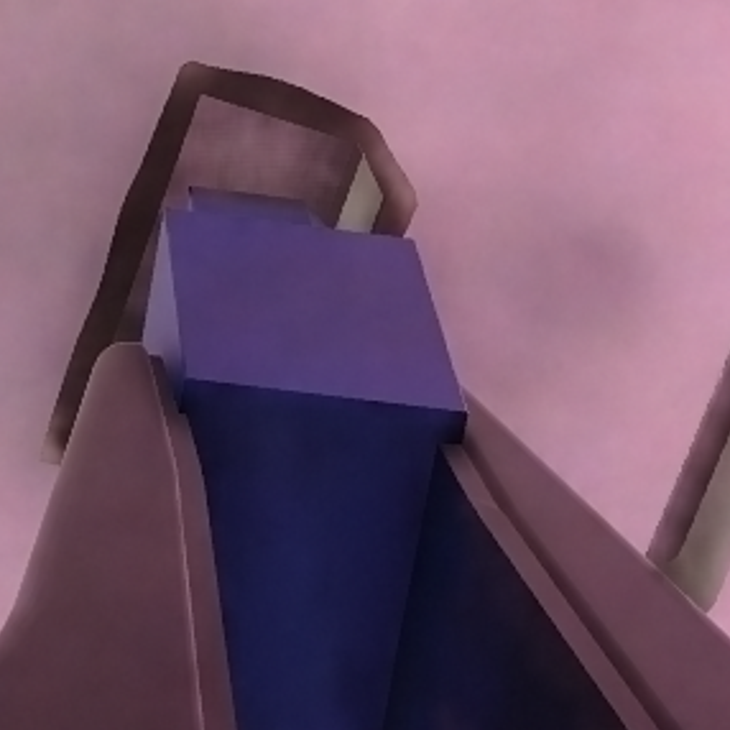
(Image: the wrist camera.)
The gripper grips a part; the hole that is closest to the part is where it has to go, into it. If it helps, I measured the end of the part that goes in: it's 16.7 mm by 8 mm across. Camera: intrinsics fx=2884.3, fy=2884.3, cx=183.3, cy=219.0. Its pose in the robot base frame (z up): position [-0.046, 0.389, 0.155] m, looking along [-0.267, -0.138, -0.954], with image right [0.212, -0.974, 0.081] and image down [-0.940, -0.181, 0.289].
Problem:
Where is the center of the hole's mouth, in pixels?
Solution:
(237, 300)
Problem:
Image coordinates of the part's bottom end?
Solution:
(240, 344)
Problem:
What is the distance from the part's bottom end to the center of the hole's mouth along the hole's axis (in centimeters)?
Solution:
0.2 cm
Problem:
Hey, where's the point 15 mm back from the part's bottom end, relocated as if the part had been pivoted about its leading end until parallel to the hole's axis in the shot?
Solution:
(273, 453)
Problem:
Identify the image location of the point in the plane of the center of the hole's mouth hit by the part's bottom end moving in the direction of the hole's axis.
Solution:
(237, 334)
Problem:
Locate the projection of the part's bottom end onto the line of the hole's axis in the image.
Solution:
(240, 310)
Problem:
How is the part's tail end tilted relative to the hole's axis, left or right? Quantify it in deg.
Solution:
left, 3.3 degrees
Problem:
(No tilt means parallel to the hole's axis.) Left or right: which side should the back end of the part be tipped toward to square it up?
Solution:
Right
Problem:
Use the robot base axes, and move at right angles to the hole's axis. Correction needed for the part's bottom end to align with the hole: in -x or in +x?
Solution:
+x
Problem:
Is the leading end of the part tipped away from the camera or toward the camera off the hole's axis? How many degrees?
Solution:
toward, 5.8 degrees
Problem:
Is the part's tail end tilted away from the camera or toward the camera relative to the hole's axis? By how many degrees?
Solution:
away, 5.8 degrees
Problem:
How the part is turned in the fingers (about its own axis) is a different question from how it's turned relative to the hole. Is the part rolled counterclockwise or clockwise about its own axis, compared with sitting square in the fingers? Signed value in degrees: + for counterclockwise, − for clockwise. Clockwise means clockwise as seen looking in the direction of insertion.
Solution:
-1.0
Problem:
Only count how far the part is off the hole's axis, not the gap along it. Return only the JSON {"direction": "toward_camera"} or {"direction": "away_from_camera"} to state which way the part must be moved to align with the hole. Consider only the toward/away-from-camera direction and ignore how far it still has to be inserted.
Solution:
{"direction": "toward_camera"}
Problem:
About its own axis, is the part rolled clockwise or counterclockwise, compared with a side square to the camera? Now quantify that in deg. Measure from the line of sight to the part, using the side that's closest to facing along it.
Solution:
clockwise, 18.0 degrees
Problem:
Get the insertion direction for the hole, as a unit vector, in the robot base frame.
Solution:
[0.00, 0.00, -1.00]
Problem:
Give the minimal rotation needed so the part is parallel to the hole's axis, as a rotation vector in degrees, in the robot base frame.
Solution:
[0, 7, 0]
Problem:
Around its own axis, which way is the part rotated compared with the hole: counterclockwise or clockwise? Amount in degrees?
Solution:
counterclockwise, 10.6 degrees
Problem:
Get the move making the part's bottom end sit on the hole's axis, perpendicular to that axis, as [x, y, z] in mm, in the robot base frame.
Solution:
[1.8, 0.4, 0.0]
